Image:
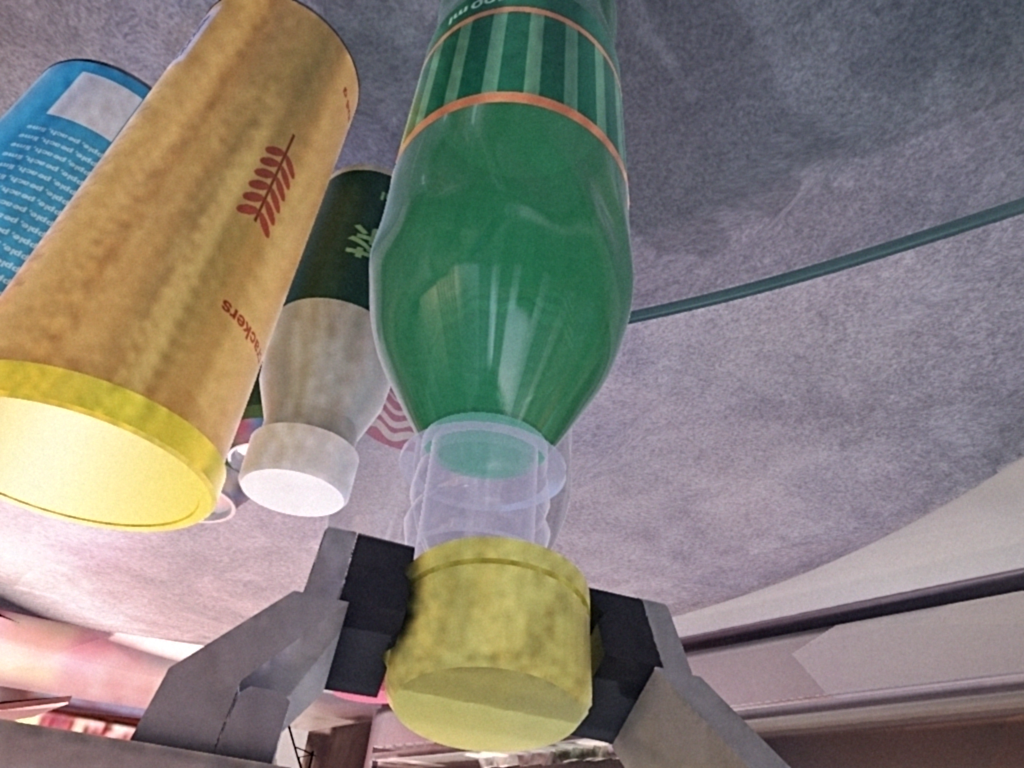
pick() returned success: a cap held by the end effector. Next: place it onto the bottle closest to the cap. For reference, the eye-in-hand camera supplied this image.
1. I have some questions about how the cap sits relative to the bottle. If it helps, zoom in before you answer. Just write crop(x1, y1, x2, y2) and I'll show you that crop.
crop(330, 358, 740, 768)
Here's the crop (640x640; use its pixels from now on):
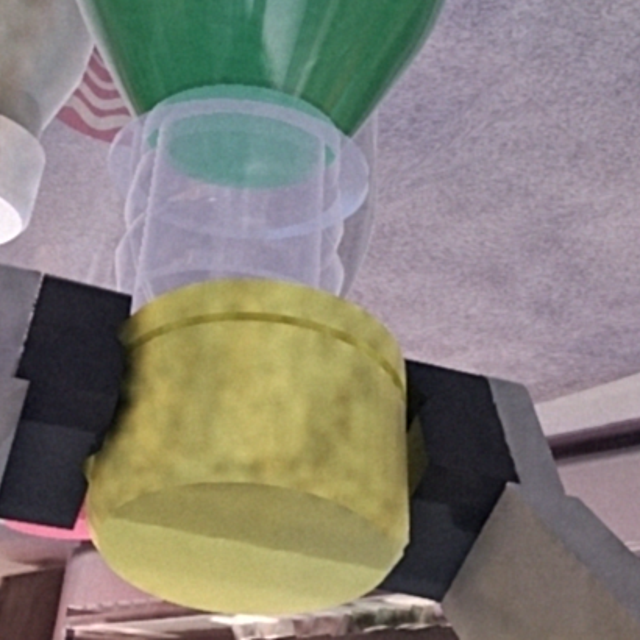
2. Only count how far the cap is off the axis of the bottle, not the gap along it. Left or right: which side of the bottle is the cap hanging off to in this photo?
right
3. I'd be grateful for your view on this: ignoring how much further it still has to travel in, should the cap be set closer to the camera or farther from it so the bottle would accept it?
farther
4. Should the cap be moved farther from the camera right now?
Yes
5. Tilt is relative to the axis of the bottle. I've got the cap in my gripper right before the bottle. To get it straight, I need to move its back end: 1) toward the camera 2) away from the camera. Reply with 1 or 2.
2
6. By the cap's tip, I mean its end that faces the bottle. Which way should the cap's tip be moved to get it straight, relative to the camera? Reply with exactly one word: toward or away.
toward
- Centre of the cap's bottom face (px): (258, 369)
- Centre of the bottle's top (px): (225, 309)
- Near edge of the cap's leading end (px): (268, 279)
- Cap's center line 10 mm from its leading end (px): (251, 458)
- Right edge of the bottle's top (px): (334, 318)
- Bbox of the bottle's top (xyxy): [118, 262, 333, 348]
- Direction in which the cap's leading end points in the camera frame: [0.05, -0.64, 0.77]
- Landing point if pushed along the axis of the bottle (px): (264, 289)
